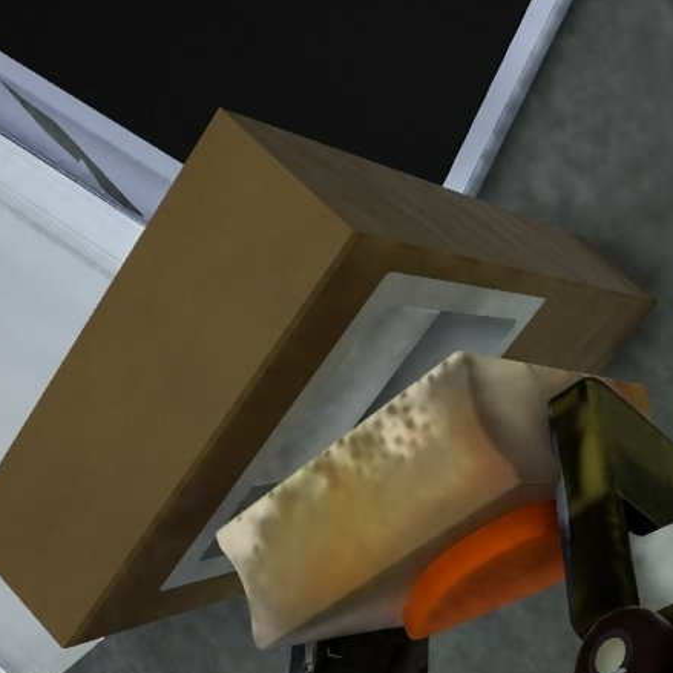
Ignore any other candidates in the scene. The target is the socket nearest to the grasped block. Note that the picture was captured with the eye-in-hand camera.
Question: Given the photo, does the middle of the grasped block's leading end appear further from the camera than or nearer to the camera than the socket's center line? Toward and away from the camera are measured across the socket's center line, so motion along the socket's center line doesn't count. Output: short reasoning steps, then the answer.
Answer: Leading end at (438, 453), socket at (371, 431)
Gap along the axis ≈ 18.4 mm
Pushed straight in, it lands at (354, 372)
Its miss has a component of 52.7 px nearer to the camera
Scale that way ≈ 2.14 px/mm
Offset = 52.7 / 2.14 = 24.6 mm
Answer: nearer
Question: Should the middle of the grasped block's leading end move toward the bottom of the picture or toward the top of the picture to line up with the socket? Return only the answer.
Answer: down
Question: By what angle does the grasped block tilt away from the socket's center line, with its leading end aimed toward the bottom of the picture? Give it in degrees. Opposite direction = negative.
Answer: -21
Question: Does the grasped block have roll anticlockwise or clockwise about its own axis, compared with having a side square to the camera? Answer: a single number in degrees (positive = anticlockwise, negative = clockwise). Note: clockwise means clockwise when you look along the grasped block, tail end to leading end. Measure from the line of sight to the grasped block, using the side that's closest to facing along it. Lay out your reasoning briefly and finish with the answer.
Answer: Across its leading end, its midline runs from (330, 528) to (562, 366)
Square to the camera, that would run from (289, 519) to (586, 387)
So it's rolled about 32° anticlockwise
Answer: 32
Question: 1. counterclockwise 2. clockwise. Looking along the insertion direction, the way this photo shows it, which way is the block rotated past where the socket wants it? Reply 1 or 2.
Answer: 1
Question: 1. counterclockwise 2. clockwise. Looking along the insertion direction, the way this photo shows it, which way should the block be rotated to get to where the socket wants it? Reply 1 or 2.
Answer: 2
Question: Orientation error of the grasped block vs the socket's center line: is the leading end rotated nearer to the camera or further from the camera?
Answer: further
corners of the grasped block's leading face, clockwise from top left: (211, 532), (457, 347), (643, 382), (425, 525)
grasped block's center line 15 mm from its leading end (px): (478, 543)
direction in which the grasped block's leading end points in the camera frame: [-0.39, -0.88, 0.28]
